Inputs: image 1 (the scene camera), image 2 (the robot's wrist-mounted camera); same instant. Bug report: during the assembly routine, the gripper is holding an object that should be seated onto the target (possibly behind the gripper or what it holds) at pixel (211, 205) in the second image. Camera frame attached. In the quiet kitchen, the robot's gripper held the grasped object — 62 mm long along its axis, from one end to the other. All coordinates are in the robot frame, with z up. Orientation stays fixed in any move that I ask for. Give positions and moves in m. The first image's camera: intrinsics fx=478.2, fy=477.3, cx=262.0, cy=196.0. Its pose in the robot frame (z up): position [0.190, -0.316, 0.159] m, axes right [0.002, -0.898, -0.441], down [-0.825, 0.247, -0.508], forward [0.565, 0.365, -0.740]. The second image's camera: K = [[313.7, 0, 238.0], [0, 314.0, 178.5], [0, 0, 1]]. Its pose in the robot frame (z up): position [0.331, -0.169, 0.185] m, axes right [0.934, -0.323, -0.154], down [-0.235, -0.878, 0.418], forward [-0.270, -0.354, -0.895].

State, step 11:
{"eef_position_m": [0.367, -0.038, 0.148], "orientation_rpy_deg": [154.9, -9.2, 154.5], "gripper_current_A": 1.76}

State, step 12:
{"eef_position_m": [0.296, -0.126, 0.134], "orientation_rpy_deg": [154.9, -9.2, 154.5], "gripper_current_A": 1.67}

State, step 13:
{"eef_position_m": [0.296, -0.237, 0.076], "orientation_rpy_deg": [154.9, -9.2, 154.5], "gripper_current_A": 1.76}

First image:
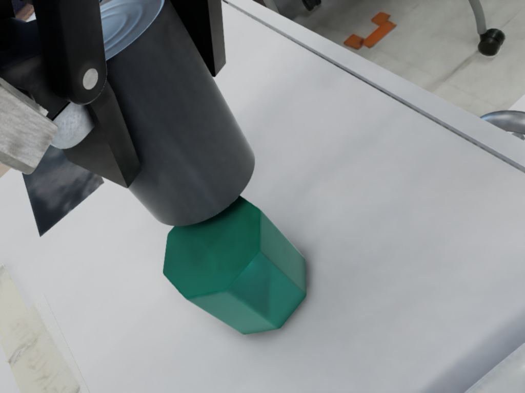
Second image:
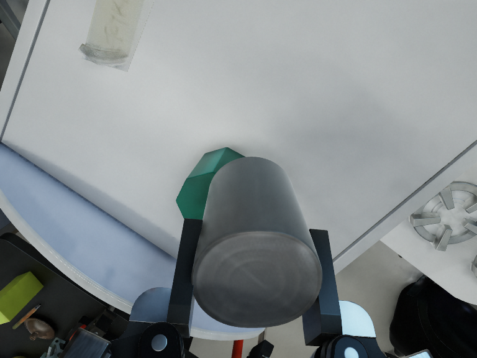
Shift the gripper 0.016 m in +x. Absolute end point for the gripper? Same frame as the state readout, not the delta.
[0.312, -0.237, 0.076]
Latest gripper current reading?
1.76 A
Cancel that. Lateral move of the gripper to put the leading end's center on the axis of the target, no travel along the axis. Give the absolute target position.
[0.272, -0.240, 0.076]
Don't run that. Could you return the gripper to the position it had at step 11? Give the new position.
[0.367, -0.038, 0.148]
